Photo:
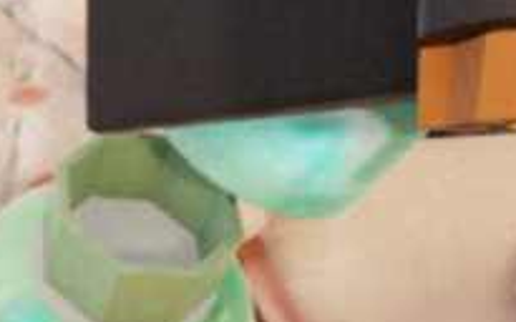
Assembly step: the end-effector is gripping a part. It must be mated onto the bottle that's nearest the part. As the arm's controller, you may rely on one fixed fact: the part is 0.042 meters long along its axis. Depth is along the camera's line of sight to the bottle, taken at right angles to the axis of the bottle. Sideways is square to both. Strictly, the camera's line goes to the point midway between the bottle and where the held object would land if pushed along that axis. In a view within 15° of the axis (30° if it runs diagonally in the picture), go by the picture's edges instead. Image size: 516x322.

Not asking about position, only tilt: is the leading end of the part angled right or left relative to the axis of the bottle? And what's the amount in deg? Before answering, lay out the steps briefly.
Leading end at [254, 124]
10 mm back along its center line: [297, 68]
If it were straight, that would be at [281, 68]
The difference has a component of 15.7 px right
At about 8.16 px/mm, that's 15.7 / 8.16 = 1.9 mm
Its top leans asin(1.9 / 10) = 11° that way, so its leading end points left
Answer: left, 11°
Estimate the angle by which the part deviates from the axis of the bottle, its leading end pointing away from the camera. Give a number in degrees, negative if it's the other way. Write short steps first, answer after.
If it were straight, the part would be seen about 49° from end-on
It's seen about 59° from end-on
Its top leans 59 - 49 = 10° away from the camera, so its leading end points toward the camera
Answer: -10
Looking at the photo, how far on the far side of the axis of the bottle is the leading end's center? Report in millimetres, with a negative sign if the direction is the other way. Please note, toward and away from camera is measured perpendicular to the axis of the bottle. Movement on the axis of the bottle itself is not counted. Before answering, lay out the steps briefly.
Leading end at [254, 124], bottle at [149, 199]
Gap along the axis ≈ 14.6 mm
Pushed straight on, it lands at [220, 193]
Its miss has a component of 32.4 px away from the camera
Scale that way ≈ 5.09 px/mm
Offset = 32.4 / 5.09 = 6.4 mm
Answer: 6.4
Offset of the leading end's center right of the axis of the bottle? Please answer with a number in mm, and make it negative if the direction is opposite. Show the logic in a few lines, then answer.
Leading end at [254, 124], bottle at [149, 199]
Gap along the axis ≈ 14.6 mm
Pushed straight on, it lands at [220, 193]
Its miss has a component of 63.1 px right
Scale that way ≈ 7.05 px/mm
Offset = 63.1 / 7.05 = 9.0 mm
Answer: 9.0
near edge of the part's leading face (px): [230, 196]
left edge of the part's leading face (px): [146, 58]
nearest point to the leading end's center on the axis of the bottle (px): [177, 128]
